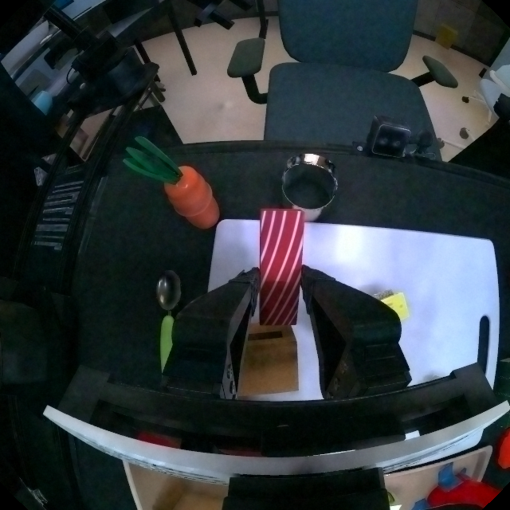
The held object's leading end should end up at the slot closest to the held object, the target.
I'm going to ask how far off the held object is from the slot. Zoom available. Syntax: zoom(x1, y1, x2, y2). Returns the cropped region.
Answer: zoom(170, 150, 400, 380)
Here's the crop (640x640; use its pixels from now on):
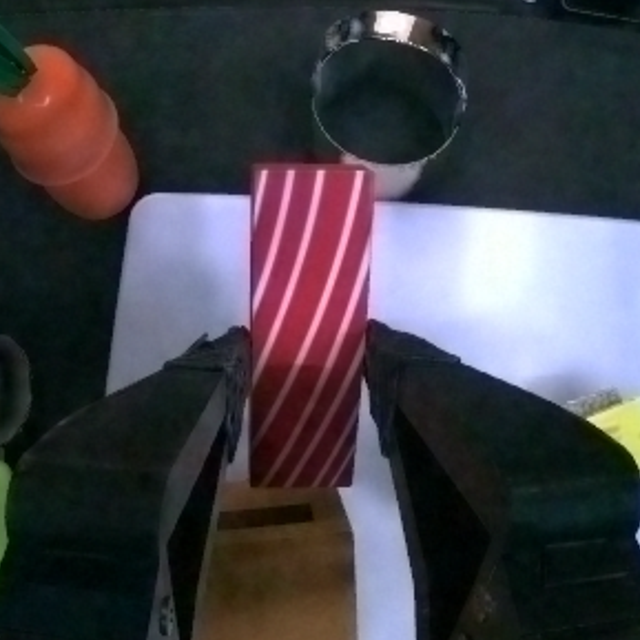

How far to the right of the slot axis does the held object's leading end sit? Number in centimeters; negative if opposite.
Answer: 1.01

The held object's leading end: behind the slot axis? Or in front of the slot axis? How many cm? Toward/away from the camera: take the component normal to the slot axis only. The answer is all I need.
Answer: In front, 0.97 cm

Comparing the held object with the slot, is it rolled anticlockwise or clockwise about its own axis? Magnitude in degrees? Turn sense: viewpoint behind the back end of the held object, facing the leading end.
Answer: Anticlockwise, 1.7°

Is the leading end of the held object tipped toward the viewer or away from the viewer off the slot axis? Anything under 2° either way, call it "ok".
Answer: Away

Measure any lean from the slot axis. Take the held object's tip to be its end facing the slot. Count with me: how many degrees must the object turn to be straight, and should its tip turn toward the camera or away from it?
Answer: 12.9 degrees, toward the camera.
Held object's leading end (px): x=299, y=477
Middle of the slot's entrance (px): x=263, y=517
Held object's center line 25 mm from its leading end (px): x=304, y=388
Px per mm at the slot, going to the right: 3.7
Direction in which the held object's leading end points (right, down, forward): [0.00, 0.95, 0.32]
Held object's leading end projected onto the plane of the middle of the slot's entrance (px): x=303, y=529
